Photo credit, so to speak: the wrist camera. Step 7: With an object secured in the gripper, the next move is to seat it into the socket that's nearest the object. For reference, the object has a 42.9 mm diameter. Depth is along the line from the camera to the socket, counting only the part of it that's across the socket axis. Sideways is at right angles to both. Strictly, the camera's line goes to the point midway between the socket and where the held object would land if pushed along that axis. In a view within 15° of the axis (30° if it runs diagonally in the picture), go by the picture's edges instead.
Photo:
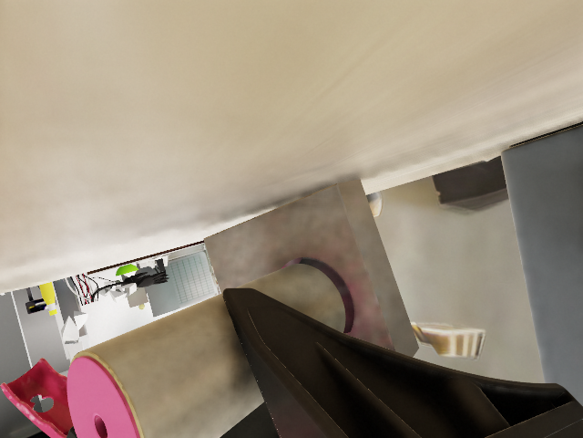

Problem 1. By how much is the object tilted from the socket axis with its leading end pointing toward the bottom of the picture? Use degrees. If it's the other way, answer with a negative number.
1
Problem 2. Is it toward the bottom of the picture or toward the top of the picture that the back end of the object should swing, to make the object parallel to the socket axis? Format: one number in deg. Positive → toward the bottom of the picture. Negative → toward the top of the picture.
1
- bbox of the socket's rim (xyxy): [274, 257, 353, 348]
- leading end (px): [307, 306]
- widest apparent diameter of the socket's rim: 96 px
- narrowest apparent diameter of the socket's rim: 74 px
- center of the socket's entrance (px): [311, 303]
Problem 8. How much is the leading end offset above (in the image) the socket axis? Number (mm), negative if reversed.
0
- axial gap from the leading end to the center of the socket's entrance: 1 mm
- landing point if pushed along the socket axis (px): [309, 305]
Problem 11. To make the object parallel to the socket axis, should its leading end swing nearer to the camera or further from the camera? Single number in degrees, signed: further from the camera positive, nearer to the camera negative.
2
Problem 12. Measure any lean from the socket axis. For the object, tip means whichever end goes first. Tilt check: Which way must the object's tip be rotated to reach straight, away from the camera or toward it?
The tip must be rotated 2° away from the camera.
